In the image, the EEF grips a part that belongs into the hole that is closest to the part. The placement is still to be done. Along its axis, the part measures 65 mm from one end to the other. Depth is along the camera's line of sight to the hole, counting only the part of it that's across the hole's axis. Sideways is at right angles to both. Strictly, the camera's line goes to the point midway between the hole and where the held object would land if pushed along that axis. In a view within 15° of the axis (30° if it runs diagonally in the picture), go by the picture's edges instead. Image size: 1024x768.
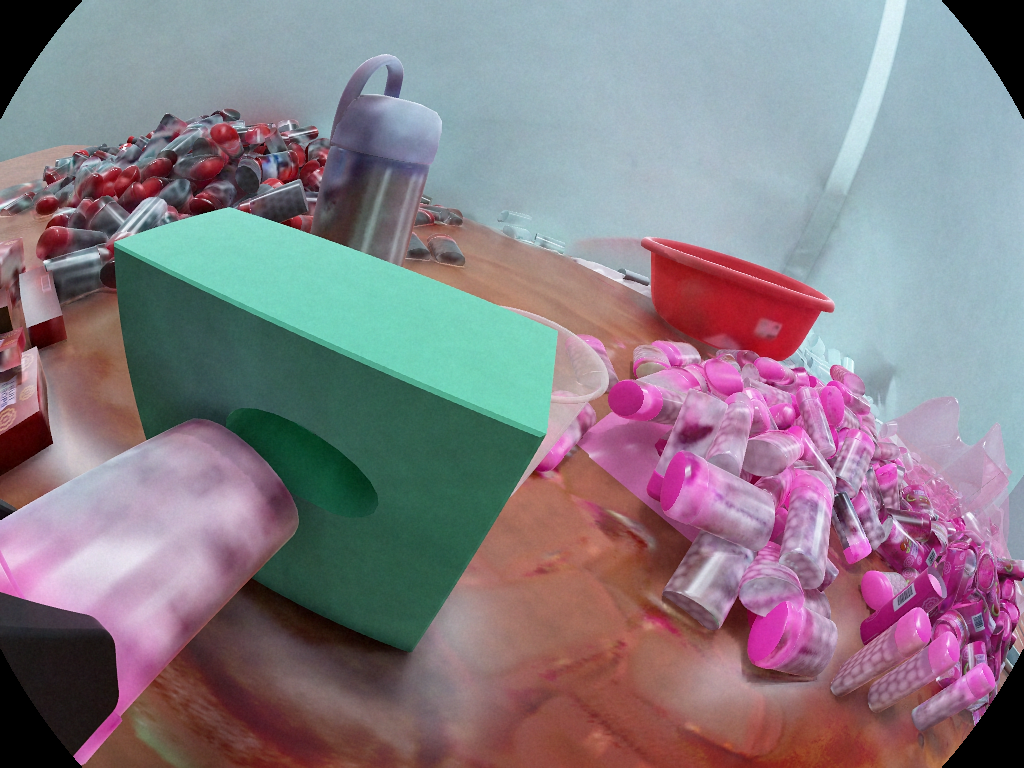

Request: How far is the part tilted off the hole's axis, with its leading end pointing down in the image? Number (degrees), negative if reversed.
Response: 11
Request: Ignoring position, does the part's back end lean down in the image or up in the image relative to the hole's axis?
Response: up
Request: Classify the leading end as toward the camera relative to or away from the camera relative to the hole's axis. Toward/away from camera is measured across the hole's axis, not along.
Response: away
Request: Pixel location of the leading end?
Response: (236, 471)
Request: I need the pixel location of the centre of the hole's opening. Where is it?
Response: (295, 462)
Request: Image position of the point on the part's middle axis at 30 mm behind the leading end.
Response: (124, 550)
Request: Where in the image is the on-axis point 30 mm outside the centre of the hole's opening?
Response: (205, 583)
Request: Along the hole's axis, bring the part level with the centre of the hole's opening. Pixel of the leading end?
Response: (249, 456)
